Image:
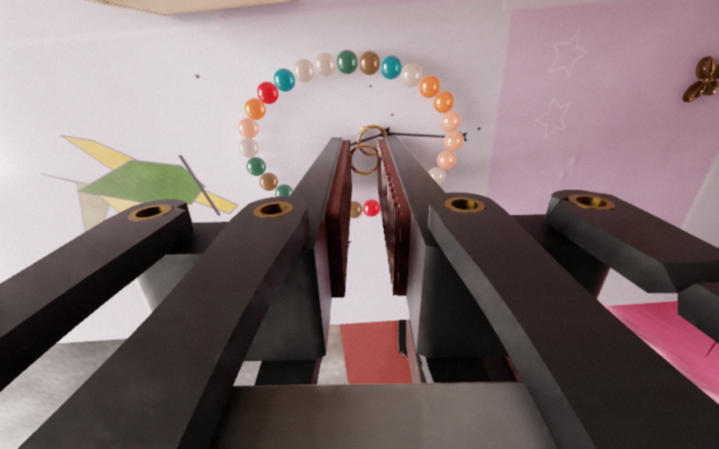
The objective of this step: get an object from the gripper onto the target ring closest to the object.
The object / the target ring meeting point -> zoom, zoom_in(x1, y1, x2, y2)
zoom_in(310, 90, 420, 200)
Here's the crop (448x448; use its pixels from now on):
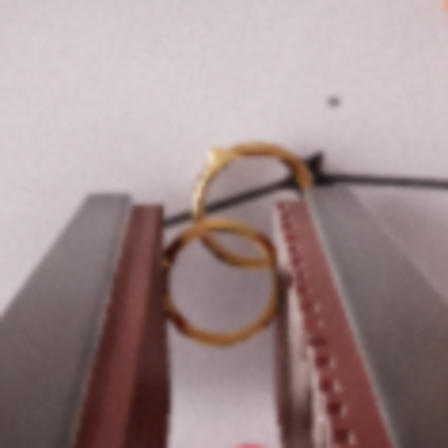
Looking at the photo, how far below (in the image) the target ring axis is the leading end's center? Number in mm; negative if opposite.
6.3
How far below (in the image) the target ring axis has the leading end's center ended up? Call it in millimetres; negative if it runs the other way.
6.3
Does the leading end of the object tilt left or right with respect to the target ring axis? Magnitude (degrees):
Unclear from this view: somewhere between 21° left and 8° right. I'd look again from closer, or from another side.
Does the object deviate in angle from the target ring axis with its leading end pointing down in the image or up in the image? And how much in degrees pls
Hard to tell from this view: somewhere between 4° up and 26° down. I'd look again from closer, or from another side.
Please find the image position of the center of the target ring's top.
(252, 206)
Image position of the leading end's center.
(224, 279)
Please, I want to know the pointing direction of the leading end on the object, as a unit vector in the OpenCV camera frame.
[0.00, -0.46, 0.89]
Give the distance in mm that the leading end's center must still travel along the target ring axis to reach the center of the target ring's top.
Hard to tell when looking along the axis: probably 0 to 6 mm. A side view would settle it.
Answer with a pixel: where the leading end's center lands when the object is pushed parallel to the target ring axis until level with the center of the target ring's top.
(223, 269)
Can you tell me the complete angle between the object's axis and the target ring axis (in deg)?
2
